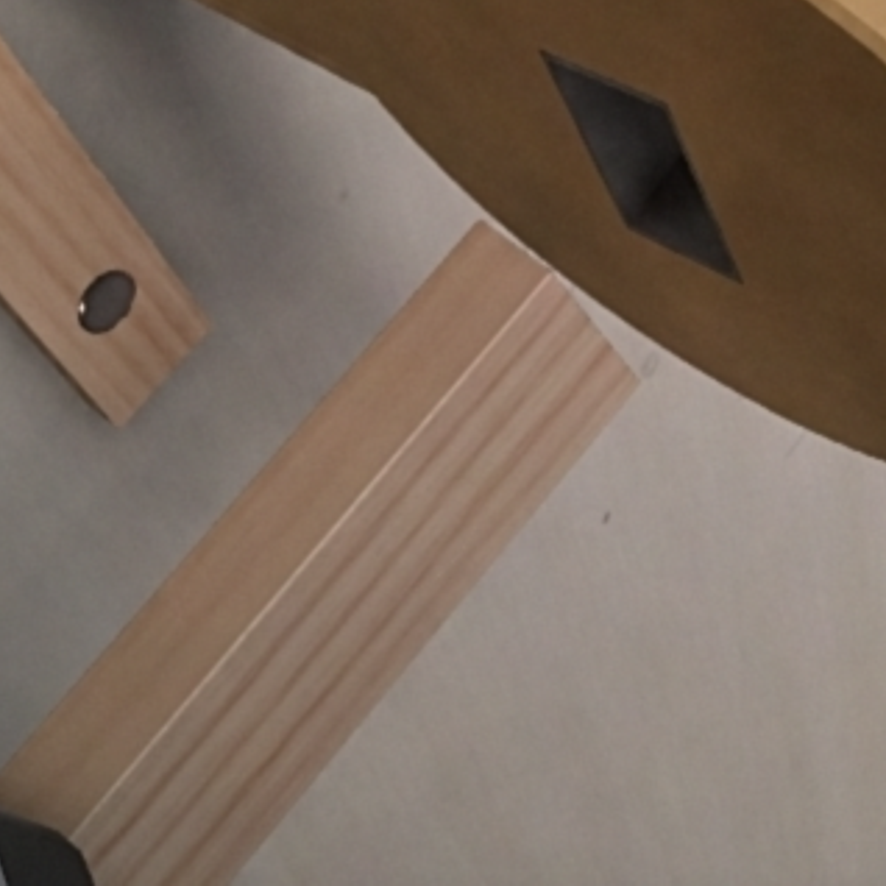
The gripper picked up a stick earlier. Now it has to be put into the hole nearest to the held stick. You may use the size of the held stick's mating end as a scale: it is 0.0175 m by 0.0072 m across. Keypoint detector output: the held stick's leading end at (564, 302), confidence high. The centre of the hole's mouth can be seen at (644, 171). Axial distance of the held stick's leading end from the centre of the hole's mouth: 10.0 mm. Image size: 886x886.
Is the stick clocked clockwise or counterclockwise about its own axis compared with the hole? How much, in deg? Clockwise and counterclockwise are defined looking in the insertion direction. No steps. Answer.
0 degrees
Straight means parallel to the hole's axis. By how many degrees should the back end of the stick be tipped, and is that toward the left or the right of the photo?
3°, toward the right.
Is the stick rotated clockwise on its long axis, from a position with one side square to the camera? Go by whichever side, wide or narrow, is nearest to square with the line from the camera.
No
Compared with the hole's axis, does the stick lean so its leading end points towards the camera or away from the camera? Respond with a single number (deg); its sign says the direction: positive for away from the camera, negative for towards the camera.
-8
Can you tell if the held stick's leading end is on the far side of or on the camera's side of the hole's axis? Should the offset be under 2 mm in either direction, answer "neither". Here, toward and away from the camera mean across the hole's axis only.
Far side
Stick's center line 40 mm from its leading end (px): (156, 782)
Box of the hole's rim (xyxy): [546, 58, 736, 276]
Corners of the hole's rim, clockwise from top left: (546, 58), (664, 109), (736, 276), (628, 223)
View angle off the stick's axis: 83 degrees
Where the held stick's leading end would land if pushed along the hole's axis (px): (647, 191)
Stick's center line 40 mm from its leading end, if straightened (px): (172, 821)
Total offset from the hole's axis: 3.0 mm
